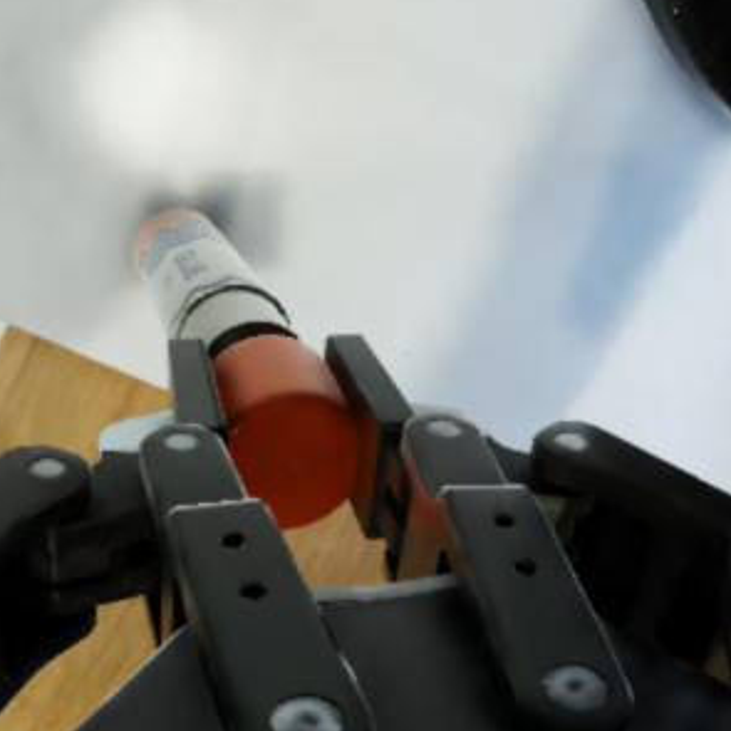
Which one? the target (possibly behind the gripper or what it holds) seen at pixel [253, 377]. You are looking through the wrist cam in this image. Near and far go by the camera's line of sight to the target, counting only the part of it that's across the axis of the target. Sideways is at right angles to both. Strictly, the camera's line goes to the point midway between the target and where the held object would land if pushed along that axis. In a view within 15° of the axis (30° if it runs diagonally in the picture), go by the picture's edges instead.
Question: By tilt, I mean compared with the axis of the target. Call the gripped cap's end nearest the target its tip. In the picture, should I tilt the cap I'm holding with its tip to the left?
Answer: Yes
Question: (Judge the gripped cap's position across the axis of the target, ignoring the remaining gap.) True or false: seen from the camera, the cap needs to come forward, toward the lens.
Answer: True
